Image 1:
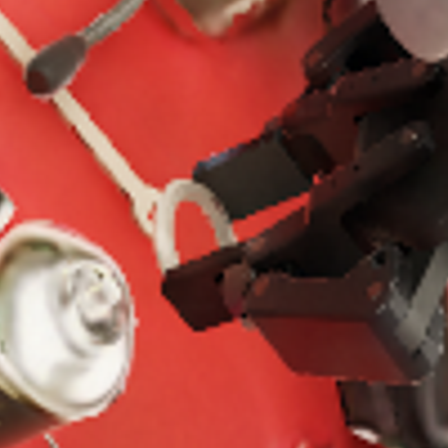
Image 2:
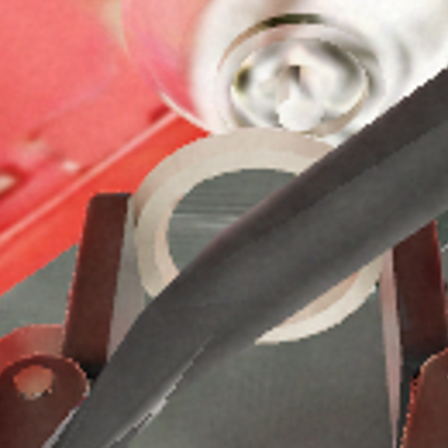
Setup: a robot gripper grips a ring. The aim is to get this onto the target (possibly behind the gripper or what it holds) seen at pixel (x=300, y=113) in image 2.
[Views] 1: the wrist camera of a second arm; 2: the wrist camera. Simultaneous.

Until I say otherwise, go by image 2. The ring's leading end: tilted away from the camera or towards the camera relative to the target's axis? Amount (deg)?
8° away

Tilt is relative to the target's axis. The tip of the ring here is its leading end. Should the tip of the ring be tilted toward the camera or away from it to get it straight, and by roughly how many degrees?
Toward the camera, 8°

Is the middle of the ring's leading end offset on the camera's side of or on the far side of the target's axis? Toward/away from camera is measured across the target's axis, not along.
Camera's side
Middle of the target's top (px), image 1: (110, 291)
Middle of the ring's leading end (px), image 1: (190, 249)
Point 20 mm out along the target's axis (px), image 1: (150, 269)
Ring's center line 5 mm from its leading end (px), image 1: (202, 244)
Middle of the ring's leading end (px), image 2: (259, 229)
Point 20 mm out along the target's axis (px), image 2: (303, 196)
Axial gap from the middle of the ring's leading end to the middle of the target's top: 31.9 mm
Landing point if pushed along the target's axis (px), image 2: (259, 92)
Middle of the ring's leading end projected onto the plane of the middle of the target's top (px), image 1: (127, 284)

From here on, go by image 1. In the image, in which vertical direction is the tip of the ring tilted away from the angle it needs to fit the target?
Up
